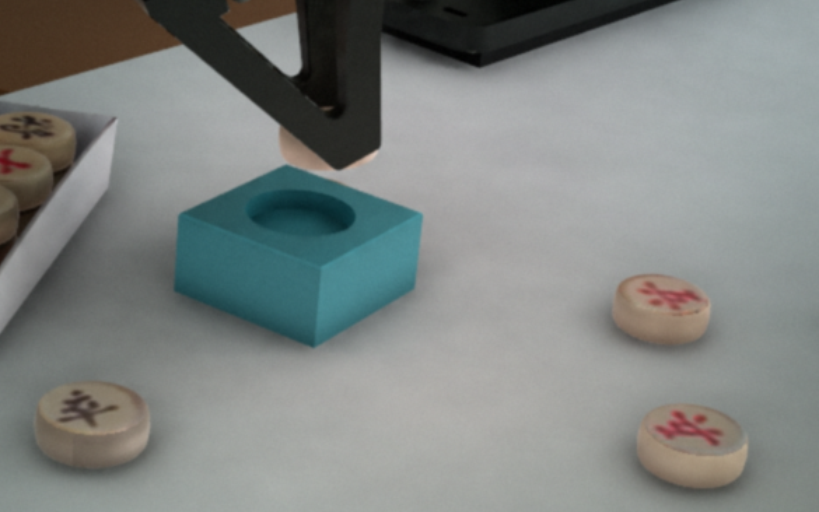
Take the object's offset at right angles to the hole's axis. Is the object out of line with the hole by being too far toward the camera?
No

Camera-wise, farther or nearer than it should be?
Farther

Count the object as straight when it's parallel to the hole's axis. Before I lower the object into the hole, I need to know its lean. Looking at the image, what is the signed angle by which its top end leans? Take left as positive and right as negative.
6.4°

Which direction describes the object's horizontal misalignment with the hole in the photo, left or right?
Right

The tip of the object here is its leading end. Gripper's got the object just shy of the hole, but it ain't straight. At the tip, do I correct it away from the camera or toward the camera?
Away

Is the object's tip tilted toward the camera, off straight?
Yes.
